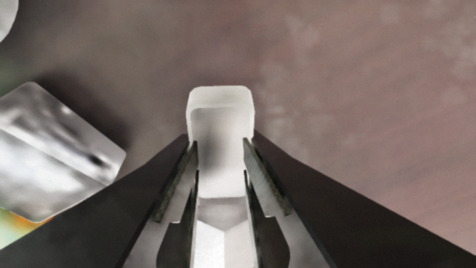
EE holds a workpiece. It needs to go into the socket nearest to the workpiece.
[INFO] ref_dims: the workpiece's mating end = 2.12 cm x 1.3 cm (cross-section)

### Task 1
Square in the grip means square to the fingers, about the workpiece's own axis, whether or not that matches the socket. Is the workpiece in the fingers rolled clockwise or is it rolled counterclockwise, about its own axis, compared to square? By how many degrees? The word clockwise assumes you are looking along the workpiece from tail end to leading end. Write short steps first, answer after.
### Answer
Across its leading end, its midline runs from [199, 187] to [245, 186]
Square in the fingers, that would run from [199, 187] to [245, 185]
So it's rolled about 1° clockwise
So: 1 deg clockwise
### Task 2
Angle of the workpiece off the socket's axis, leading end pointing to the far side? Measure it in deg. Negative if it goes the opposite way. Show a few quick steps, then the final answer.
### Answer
Leading end at [222, 186]
30 mm back along its center line: [220, 126]
If it were straight, that would be at [222, 122]
The difference has a component of 3.0 px to the near side
At about 1.45 px/mm, that's 3.0 / 1.45 = 2.1 mm
Its tail end leans asin(2.1 / 30) = 4° that way, so its leading end points to the far side
So: +4
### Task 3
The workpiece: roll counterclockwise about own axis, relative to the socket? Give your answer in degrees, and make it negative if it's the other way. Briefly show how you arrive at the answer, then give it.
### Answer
Across its leading end, its midline runs from [199, 187] to [245, 186]
Matched to the socket, that would run from [199, 187] to [245, 185]
So it's rolled about 1° clockwise
So: -1
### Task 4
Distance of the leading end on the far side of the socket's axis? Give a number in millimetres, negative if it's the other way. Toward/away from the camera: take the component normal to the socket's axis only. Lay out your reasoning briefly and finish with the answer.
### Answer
Leading end at [222, 186], socket at [223, 190]
Gap along the axis ≈ 5.8 mm
Pushed straight in, it lands at [222, 197]
Its miss has a component of 6.0 px to the near side
Scale that way ≈ 1.69 px/mm
Offset = 6.0 / 1.69 = 3.6 mm
So: -3.6
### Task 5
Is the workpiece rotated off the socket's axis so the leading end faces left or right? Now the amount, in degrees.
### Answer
1 deg right
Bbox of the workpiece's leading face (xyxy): [198, 174, 247, 200]
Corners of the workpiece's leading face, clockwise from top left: [200, 176], [244, 174], [247, 198], [198, 200]
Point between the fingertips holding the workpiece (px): [222, 150]
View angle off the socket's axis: 46 deg
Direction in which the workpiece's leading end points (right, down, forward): [-0.01, 0.81, 0.59]
